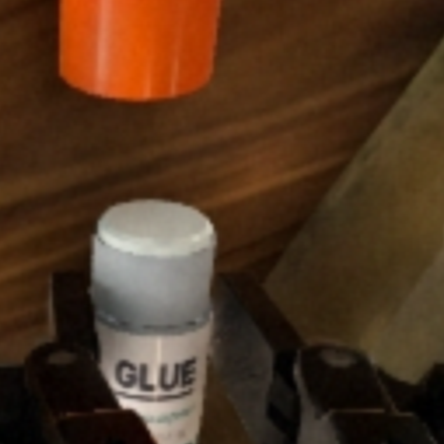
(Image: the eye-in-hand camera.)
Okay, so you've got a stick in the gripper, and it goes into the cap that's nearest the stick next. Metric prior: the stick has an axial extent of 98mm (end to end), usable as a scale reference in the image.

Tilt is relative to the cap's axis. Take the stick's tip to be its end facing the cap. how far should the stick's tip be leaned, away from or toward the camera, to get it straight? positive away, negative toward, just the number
-8.3°

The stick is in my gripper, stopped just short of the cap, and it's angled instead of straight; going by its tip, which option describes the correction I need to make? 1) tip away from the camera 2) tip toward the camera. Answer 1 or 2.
2

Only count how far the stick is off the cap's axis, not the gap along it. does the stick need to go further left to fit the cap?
yes

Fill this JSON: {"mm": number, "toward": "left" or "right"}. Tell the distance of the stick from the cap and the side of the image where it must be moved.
{"mm": 6.1, "toward": "left"}

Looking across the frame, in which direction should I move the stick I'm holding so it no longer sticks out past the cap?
To the left.
